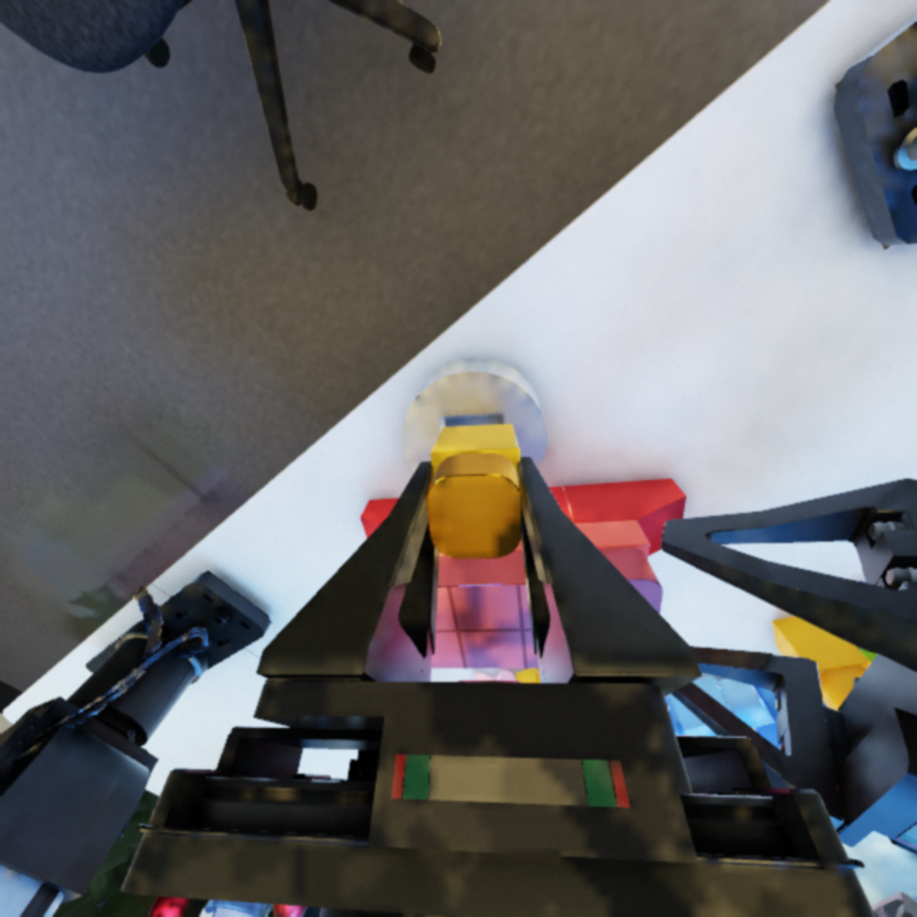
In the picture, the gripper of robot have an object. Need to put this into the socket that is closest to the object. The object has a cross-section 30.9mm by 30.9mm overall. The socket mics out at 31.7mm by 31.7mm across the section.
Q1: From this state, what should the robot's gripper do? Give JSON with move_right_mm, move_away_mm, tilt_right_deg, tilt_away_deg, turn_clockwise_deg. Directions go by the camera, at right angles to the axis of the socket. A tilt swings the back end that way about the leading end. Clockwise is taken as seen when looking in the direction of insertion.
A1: {"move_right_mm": -3.4, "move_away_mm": 2.7, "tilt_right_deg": 0, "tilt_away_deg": 9, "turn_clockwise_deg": -2}
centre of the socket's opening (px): [473, 444]
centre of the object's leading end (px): [479, 458]
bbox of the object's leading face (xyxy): [442, 423, 514, 491]
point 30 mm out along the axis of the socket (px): [469, 473]
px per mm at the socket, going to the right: 2.0
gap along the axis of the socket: 20 mm
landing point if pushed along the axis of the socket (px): [480, 440]
